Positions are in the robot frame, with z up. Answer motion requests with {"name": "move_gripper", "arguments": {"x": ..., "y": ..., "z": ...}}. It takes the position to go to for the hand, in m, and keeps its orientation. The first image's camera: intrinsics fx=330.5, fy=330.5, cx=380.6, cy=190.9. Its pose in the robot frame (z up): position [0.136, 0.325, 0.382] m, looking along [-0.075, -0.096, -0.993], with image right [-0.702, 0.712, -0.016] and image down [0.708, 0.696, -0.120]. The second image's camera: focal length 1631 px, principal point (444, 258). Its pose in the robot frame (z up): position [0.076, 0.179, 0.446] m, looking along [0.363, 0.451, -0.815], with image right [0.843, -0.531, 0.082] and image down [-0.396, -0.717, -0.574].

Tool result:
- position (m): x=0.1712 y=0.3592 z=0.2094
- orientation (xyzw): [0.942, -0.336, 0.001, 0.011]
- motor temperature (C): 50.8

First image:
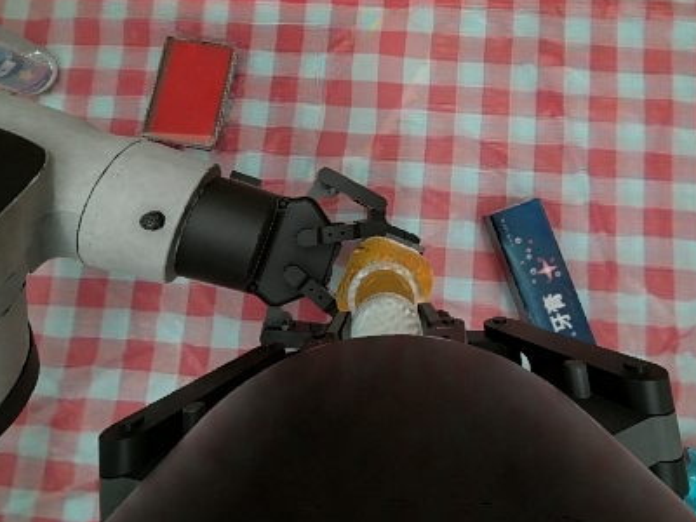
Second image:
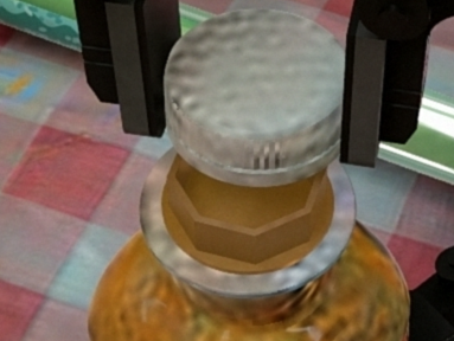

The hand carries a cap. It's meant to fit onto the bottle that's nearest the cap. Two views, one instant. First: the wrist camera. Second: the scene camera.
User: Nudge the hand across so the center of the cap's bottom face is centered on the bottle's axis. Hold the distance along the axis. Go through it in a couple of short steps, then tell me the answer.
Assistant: Now at x=0.1712 y=0.3592 z=0.2094
Move by x=-0.0072 y=-0.0084 z=0.0000
x: 0.1712 - 0.0072 = 0.1640
y: 0.3592 - 0.0084 = 0.3508
z: 0.2094 + 0.0000 = 0.2094
Answer: {"name": "move_gripper", "arguments": {"x": 0.1640, "y": 0.3508, "z": 0.2094}}

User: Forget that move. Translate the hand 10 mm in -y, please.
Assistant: {"name": "move_gripper", "arguments": {"x": 0.1712, "y": 0.3492, "z": 0.2094}}
